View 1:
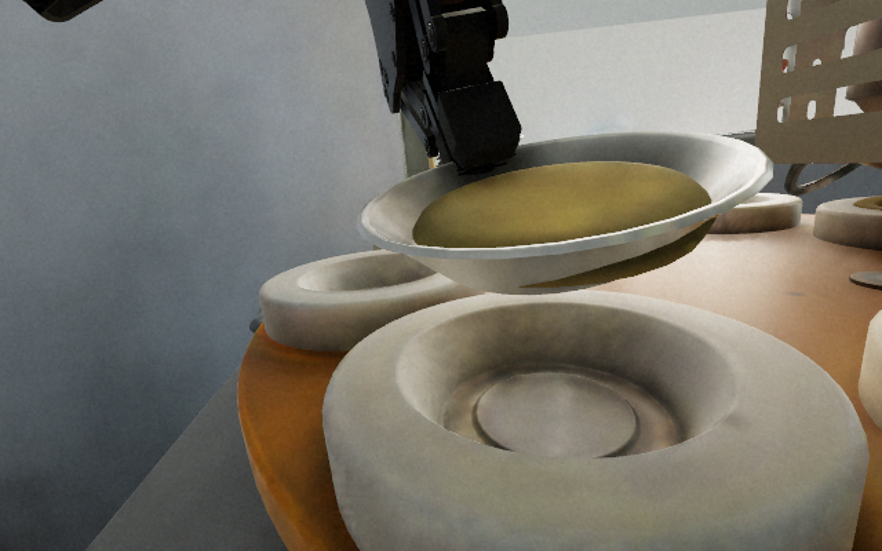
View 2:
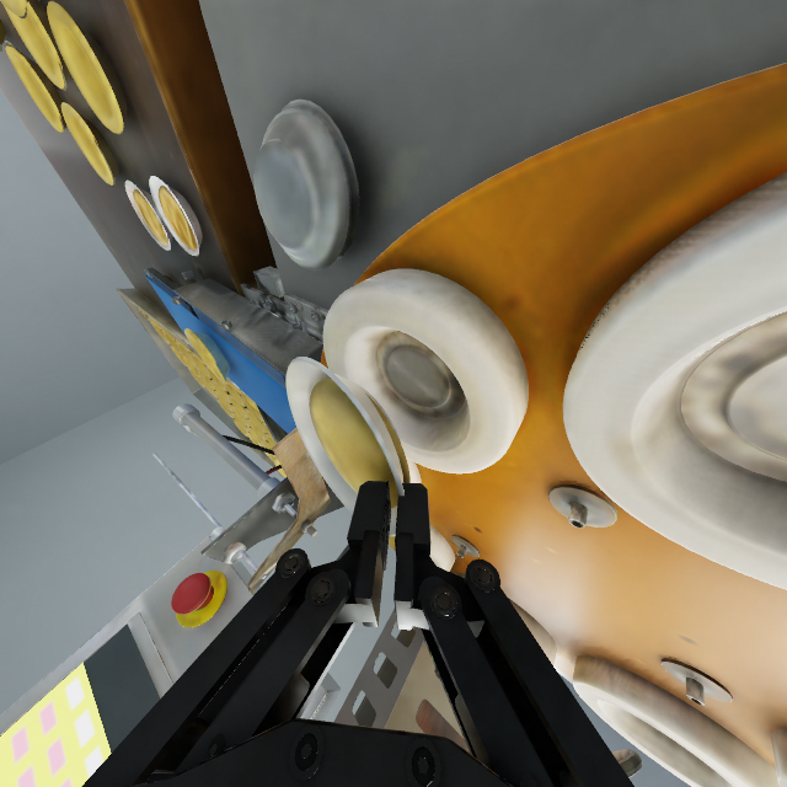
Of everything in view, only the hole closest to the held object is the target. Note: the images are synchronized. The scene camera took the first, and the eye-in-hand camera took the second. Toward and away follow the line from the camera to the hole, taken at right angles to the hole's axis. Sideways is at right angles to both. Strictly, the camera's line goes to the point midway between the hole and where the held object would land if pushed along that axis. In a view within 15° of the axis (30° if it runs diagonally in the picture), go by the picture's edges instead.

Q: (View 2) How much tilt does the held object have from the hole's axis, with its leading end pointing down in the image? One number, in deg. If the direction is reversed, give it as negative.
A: 11.5

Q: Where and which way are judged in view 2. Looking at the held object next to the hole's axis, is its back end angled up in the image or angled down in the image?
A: up

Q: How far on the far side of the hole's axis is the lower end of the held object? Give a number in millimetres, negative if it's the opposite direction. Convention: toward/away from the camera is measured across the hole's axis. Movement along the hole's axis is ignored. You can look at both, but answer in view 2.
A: -1

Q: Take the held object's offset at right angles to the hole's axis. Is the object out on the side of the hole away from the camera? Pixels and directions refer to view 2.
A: No

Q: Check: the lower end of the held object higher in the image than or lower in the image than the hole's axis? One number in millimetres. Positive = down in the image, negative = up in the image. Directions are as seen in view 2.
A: 0
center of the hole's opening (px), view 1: (550, 353)
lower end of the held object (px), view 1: (544, 241)
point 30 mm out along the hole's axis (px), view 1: (546, 226)
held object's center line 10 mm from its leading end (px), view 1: (539, 197)
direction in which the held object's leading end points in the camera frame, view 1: [0.20, 0.88, 0.42]
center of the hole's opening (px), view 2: (400, 396)
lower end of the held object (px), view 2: (364, 432)
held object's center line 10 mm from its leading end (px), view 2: (345, 444)
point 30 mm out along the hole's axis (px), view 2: (357, 437)
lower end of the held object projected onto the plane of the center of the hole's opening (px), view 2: (401, 396)
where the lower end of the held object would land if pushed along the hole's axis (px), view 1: (548, 352)
